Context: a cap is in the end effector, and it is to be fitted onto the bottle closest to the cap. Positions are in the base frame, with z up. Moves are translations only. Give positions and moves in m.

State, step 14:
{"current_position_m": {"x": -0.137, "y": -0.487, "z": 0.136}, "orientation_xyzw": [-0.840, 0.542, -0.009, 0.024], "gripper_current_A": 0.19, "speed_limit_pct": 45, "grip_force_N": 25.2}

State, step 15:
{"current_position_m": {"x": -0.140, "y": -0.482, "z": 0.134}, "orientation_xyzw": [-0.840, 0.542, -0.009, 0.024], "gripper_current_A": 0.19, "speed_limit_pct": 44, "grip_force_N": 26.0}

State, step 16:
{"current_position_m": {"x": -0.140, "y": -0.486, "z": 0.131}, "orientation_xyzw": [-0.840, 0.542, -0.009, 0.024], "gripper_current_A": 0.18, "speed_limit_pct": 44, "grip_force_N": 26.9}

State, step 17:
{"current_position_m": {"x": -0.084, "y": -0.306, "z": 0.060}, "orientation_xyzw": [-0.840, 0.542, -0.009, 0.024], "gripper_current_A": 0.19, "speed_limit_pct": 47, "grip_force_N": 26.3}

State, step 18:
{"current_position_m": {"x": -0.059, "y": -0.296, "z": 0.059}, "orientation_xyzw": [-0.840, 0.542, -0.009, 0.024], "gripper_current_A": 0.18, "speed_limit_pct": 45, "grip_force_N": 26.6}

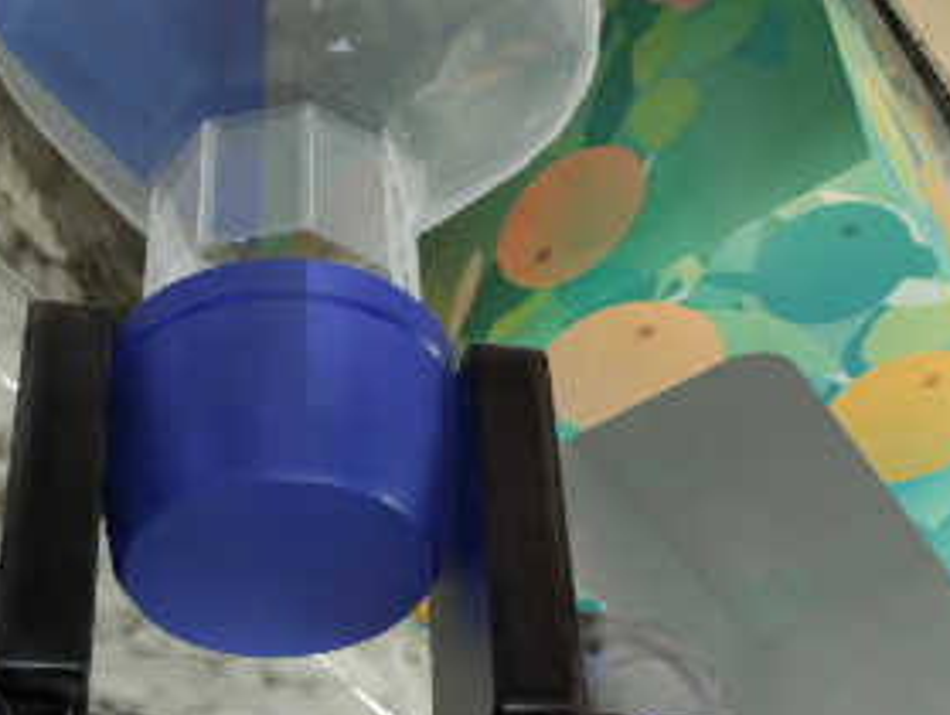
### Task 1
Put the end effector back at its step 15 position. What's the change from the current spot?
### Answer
{"x": -0.081, "y": -0.186, "z": 0.075}
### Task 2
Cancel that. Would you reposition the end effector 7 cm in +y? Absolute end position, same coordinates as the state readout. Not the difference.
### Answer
{"x": -0.059, "y": -0.226, "z": 0.059}
